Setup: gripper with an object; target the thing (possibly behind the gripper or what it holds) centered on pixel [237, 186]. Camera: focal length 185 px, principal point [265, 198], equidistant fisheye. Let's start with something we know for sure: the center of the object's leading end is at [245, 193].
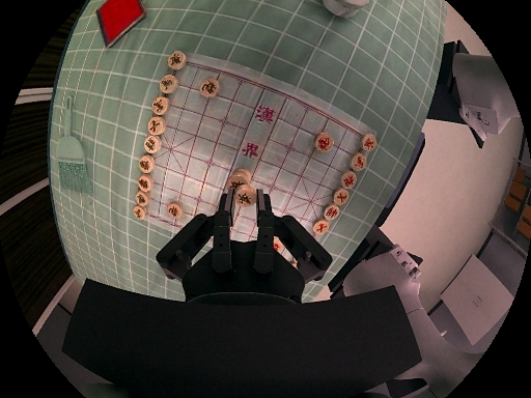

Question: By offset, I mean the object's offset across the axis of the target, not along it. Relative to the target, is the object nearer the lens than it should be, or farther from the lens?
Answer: Farther
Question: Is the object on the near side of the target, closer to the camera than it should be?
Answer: No
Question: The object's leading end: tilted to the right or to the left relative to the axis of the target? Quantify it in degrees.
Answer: Unclear from this view: somewhere between 24.0° left and 4.0° right. A closer look or another angle would help.
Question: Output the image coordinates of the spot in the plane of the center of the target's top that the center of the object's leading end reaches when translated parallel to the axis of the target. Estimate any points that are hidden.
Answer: [246, 191]
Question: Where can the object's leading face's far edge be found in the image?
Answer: [242, 201]
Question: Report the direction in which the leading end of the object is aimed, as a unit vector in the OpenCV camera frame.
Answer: [-0.06, -0.60, 0.80]
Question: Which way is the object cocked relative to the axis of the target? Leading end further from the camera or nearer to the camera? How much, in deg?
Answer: Can't tell exactly from this view: somewhere between 37.0° nearer and 7.0° nearer. A closer look or another angle would help.
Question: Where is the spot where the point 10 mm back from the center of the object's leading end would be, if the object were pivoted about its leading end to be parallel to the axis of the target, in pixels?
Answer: [245, 196]
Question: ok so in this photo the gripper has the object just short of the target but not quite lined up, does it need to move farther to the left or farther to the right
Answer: farther to the left
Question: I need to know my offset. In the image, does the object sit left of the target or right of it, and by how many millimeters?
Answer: Right of it, 11 mm
